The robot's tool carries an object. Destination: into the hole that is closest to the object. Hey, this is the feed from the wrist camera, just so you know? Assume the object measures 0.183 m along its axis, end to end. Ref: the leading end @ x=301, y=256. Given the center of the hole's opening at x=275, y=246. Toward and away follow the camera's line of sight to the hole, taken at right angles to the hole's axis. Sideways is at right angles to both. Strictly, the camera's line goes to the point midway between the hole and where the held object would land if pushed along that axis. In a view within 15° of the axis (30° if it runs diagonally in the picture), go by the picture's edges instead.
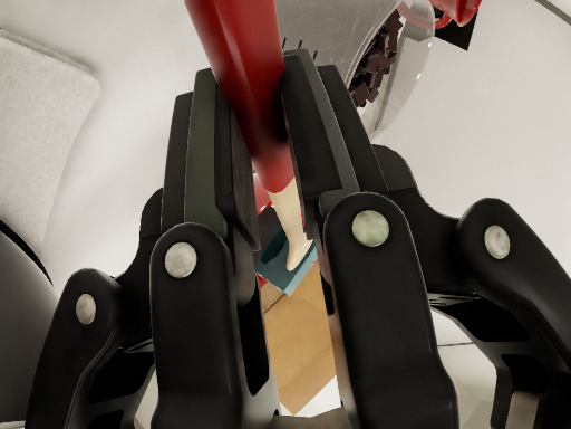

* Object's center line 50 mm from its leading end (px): x=296, y=237
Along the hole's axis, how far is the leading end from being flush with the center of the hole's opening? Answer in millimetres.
Can't tell exactly from this far: about 9 to 32 mm. A closer look would settle it.
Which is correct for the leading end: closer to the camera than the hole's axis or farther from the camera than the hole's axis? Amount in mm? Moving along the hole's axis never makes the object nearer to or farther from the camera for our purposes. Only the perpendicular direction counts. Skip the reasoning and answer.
Closer, 21.2 mm
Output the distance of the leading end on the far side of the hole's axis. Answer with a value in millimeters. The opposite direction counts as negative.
-21.2
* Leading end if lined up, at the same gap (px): x=271, y=240
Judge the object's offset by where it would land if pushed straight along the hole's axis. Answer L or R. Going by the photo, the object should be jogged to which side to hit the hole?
L
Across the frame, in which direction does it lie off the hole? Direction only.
right
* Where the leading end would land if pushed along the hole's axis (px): x=302, y=262
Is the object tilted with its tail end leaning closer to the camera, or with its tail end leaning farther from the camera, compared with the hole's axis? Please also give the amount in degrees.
Closer, 1 degree
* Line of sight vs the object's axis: 13 degrees
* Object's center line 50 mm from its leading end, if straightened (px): x=296, y=235
